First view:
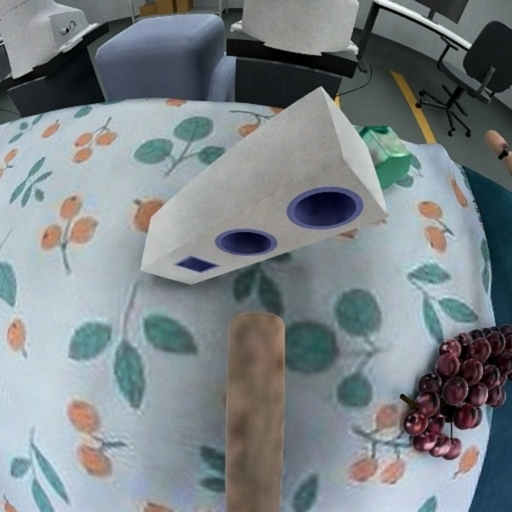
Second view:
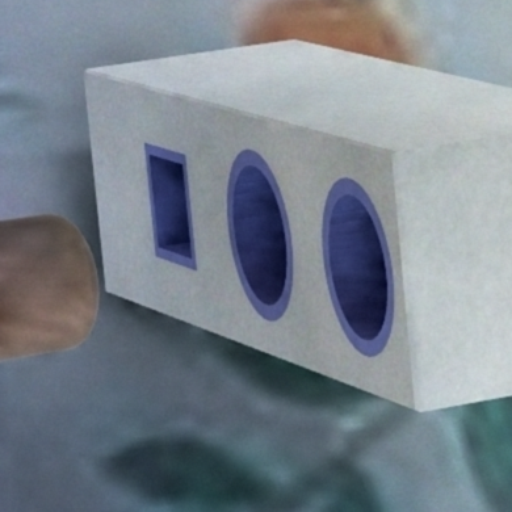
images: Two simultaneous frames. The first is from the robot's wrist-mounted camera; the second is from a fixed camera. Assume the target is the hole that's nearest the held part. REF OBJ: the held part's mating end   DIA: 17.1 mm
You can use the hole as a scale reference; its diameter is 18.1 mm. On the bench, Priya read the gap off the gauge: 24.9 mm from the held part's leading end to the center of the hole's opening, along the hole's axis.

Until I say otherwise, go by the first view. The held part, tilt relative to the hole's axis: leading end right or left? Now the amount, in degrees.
0°
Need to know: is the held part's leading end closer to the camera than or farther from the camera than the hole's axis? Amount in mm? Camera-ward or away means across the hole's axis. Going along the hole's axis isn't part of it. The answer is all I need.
Closer, 3.3 mm
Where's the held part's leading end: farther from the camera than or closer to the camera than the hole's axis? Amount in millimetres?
Closer, 3.3 mm
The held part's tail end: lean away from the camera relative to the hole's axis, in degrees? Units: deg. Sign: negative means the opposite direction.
0
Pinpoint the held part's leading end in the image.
[257, 312]
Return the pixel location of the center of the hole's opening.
[246, 243]
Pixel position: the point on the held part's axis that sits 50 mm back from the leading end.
[254, 466]
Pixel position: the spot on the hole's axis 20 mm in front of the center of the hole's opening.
[244, 299]
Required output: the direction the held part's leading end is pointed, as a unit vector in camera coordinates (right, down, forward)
[0.02, -0.92, 0.39]
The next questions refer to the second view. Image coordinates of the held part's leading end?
[90, 276]
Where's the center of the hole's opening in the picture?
[259, 235]
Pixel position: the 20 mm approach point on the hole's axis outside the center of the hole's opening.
[112, 259]
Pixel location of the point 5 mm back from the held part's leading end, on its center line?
[52, 282]
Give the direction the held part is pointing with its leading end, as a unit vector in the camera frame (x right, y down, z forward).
[0.89, -0.14, 0.43]
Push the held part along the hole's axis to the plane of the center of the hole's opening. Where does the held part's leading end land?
[275, 246]
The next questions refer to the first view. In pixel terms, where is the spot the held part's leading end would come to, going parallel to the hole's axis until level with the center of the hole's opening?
[258, 240]
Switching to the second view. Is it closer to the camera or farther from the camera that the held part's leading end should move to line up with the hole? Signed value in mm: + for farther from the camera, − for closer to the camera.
5.1
